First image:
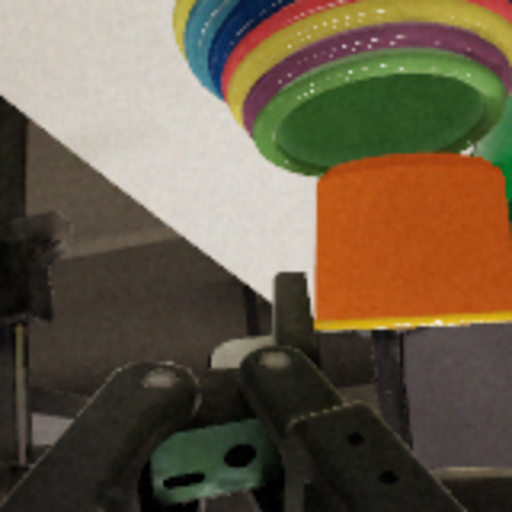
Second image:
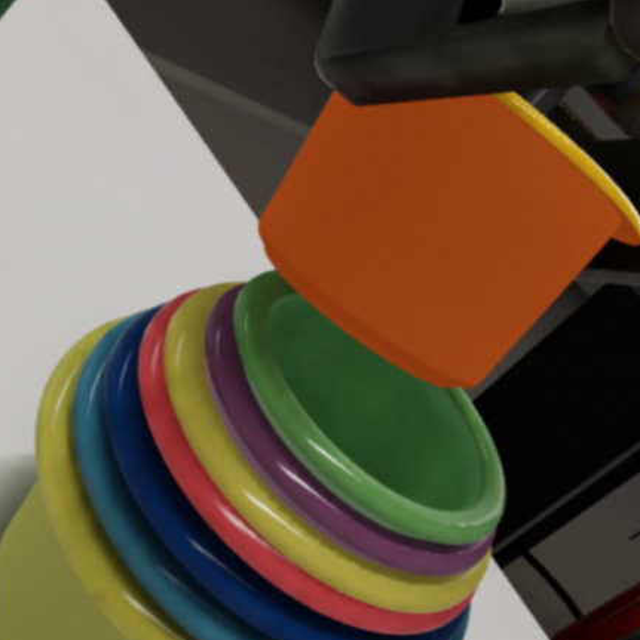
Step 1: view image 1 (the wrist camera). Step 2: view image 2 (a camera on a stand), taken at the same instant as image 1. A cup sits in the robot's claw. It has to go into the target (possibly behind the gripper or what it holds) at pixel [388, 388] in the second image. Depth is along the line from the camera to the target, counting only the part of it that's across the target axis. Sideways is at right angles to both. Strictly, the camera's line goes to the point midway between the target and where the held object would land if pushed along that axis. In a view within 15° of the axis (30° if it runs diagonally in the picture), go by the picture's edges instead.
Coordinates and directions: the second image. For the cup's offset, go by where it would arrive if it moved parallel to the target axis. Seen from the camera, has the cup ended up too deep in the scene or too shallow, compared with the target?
Too deep
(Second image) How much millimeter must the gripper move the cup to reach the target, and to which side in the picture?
11.1 mm to the right
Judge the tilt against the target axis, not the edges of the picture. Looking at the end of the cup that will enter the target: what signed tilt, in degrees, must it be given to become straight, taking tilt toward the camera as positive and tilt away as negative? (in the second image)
-11°
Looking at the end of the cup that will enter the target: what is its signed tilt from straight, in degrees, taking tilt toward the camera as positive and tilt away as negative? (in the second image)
11°
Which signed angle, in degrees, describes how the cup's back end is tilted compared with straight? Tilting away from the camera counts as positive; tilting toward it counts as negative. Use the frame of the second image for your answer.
+11°
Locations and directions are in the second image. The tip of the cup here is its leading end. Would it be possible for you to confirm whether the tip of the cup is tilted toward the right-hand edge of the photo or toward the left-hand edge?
It is tilted toward the right-hand edge.
